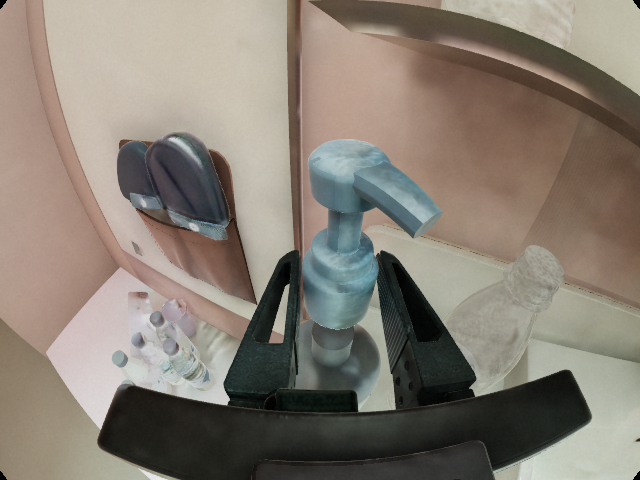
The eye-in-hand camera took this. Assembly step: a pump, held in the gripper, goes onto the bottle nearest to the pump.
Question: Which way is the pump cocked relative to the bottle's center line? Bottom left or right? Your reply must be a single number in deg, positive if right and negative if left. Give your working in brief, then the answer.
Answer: Bottom at [336, 301]
50 mm back along its center line: [345, 212]
If it were straight, that would be at [346, 212]
The difference has a component of 0.6 px left
At about 3.1 px/mm, that's 0.6 / 3.1 = 0.2 mm
Its top leans asin(0.2 / 50) = 0° that way
Answer: 0

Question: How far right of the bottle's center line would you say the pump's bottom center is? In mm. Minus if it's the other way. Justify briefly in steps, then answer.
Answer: Bottom at [336, 301], bottle at [333, 331]
Gap along the axis ≈ 32.2 mm
Pushed straight on, it lands at [332, 333]
Its miss has a component of 0.1 px left
Scale that way ≈ 1.82 px/mm
Offset = 0.1 / 1.82 = 0.1 mm
Answer: -0.1

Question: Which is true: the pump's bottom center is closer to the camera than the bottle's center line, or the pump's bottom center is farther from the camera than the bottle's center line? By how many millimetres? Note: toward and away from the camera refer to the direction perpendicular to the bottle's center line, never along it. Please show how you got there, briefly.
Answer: Bottom at [336, 301], bottle at [333, 331]
Gap along the axis ≈ 32.2 mm
Pushed straight on, it lands at [332, 333]
Its miss has a component of 2.8 px closer to the camera
Scale that way ≈ 1.58 px/mm
Offset = 2.8 / 1.58 = 1.8 mm
Answer: closer, 1.8 mm

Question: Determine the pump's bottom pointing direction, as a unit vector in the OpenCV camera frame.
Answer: [-0.02, 0.74, 0.68]

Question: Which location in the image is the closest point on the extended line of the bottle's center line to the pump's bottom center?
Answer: [337, 298]

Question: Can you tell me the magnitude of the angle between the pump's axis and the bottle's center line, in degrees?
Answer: 0 degrees
